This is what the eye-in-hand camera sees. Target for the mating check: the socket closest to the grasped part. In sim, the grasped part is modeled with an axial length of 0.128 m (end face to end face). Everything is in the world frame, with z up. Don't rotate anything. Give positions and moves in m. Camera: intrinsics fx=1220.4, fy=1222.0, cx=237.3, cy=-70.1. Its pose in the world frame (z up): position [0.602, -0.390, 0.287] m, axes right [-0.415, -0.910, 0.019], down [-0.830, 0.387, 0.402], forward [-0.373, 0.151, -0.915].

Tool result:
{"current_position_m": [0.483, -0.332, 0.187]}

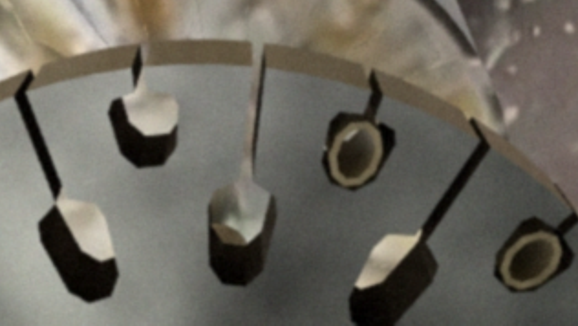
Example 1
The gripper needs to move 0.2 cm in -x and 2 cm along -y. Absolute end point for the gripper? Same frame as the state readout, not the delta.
[0.481, -0.352, 0.187]
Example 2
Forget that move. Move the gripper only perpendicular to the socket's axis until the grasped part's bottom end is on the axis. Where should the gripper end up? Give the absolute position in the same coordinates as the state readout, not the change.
[0.491, -0.328, 0.187]
